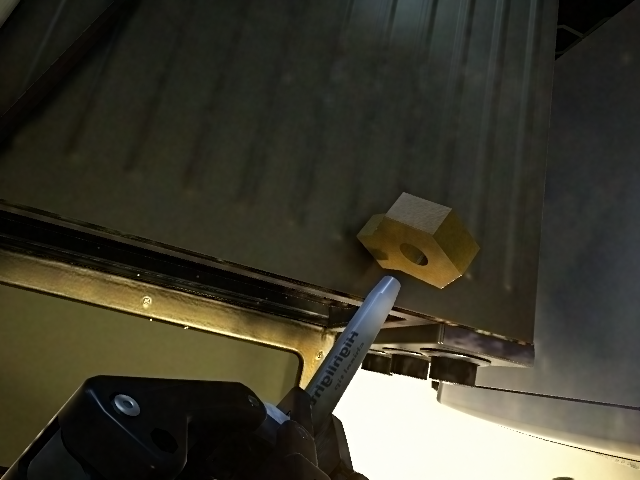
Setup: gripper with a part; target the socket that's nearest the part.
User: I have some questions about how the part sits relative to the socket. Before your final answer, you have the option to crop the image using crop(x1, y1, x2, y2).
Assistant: crop(320, 220, 460, 360)
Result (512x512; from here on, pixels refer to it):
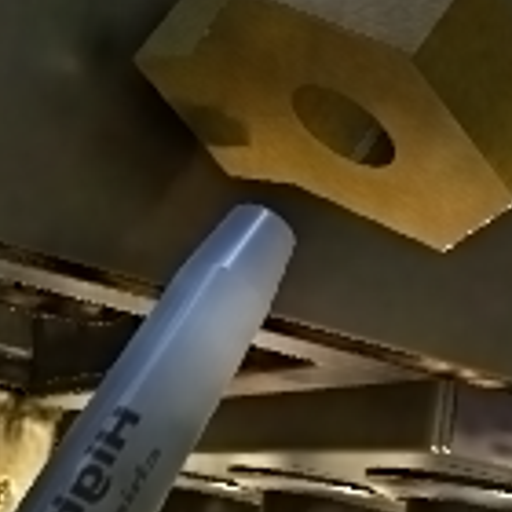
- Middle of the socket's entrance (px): [342, 126]
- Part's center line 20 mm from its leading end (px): [192, 341]
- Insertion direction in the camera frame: [0.60, -0.72, 0.35]
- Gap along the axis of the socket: 17.8 mm
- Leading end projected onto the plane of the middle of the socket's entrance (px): [335, 129]
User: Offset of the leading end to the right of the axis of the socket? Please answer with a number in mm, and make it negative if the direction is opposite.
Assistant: -0.5
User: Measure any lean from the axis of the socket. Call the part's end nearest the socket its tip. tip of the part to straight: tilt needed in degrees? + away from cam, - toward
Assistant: -11°
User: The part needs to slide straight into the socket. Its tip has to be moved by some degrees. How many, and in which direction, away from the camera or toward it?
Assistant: 11 degrees, toward the camera.
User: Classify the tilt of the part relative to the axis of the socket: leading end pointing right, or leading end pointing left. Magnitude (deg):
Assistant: Left, 4 deg
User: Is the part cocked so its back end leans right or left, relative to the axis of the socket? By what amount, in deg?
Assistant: Right, 4 deg
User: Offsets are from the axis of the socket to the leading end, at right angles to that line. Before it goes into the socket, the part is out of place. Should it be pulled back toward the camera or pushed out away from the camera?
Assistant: Pulled back
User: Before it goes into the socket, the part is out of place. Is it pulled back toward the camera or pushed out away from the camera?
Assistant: Pushed out
